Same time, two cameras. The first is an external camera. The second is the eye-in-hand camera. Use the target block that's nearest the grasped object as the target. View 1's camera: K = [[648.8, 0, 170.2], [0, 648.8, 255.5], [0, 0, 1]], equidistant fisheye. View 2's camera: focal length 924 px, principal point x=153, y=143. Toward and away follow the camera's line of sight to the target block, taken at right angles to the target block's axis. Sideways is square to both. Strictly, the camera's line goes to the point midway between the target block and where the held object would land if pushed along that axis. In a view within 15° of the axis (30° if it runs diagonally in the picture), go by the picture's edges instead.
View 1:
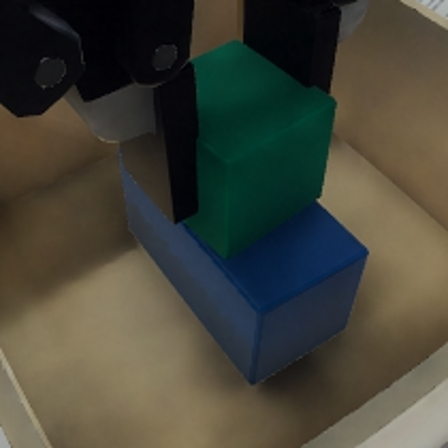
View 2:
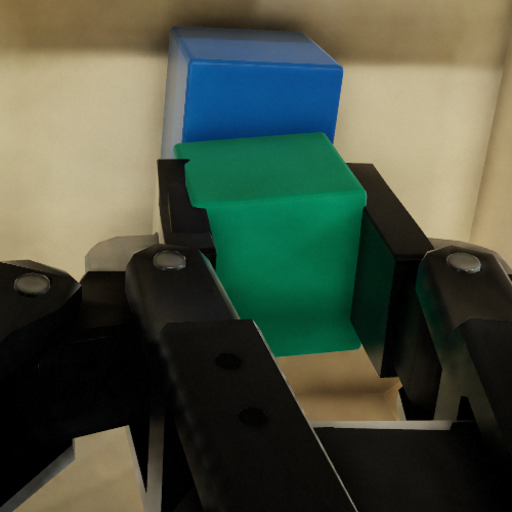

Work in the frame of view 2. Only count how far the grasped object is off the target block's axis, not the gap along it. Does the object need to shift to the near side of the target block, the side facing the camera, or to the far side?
far

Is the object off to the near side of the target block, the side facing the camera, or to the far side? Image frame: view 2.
near

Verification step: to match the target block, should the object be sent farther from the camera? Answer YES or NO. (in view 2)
YES

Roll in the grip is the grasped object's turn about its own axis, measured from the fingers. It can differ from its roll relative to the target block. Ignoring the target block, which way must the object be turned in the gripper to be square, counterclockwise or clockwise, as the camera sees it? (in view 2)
It must be turned clockwise in the gripper.

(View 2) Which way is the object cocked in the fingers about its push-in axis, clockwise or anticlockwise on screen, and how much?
anticlockwise, 5°

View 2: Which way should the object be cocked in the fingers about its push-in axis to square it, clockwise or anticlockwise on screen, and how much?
clockwise, 5°

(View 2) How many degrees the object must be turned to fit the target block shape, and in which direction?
7° clockwise

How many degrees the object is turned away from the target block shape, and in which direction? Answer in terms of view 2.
7° counterclockwise
